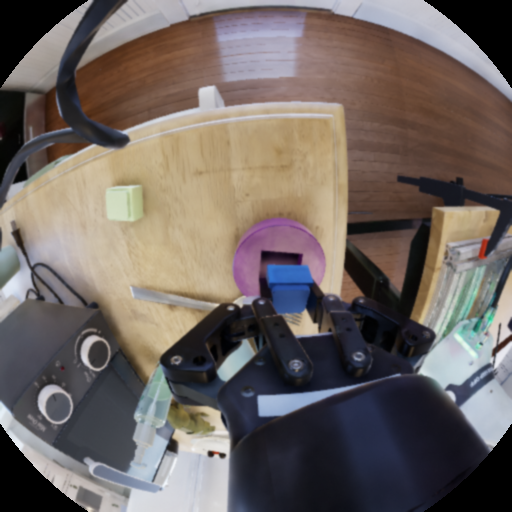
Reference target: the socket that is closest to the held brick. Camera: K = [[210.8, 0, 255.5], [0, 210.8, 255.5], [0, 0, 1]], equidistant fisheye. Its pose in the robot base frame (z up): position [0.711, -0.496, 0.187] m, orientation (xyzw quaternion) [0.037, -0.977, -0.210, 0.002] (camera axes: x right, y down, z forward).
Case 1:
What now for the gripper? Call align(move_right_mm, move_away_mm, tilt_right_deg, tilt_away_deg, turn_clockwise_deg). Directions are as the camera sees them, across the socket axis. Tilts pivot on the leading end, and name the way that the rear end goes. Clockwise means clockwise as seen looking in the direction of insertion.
align(-2.8, 0.6, 0, -14, 2)
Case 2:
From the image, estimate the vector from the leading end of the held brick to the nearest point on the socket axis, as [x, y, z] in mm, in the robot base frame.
[2.5, 1.5, 0.0]
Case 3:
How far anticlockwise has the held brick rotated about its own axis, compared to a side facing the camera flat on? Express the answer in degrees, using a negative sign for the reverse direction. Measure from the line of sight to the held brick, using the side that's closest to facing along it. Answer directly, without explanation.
-16
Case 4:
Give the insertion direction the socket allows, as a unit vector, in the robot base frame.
[0.00, 0.00, -1.00]
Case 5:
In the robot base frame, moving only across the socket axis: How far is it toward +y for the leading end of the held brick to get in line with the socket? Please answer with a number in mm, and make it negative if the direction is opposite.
+1.5
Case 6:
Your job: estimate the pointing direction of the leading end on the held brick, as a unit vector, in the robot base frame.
[0.07, -0.23, -0.97]
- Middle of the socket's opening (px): (279, 270)
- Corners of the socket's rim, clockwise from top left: (261, 250), (303, 253), (296, 289), (257, 286)
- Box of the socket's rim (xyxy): [257, 250, 303, 289]
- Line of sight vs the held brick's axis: 45°
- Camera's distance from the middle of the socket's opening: 18.7 cm
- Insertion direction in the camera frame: [0.01, -0.41, 0.91]
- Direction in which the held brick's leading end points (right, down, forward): [-0.04, -0.61, 0.79]
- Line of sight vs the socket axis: 29°
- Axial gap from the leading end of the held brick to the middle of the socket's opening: 18.1 mm
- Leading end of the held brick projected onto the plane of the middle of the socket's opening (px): (282, 269)
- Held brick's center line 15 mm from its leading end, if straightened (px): (287, 290)
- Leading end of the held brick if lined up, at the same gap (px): (281, 281)
